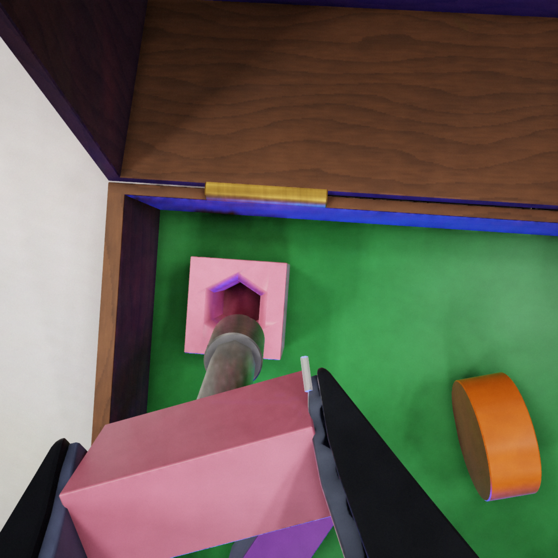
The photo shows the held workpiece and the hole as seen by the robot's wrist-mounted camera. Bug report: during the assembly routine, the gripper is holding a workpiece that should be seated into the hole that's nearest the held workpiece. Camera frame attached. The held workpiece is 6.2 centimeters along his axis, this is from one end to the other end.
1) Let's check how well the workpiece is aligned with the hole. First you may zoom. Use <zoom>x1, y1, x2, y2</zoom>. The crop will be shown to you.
<zoom>120, 250, 350, 480</zoom>
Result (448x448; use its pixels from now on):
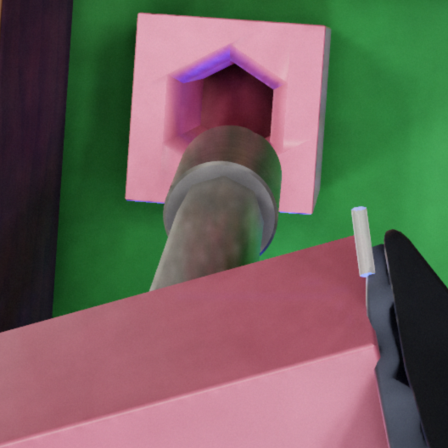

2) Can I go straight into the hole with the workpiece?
No. Swing the workpiece's rear end 2 degrees left and 11 degrees up in the image, pivoting on its leading end. Shift the workpiece 4 mm left and 5 mm up in the image. Then slide it straight in.

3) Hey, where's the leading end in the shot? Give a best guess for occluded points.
(230,174)

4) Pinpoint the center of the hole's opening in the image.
(224,113)

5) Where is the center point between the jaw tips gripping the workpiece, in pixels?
(163,346)

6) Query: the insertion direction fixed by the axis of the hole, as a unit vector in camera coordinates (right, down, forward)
[0.05, -0.01, 1.00]

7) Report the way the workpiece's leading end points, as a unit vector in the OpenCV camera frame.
[0.00, -0.20, 0.98]

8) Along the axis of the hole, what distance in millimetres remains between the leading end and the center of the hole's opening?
Can't tell exactly from nearly end-on: about 24 to 41 mm. A look from the side would help.

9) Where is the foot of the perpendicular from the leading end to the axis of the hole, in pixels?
(191,130)

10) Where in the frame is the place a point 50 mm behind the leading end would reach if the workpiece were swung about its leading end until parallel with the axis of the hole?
(144,259)

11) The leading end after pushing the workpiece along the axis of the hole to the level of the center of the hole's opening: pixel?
(256,148)
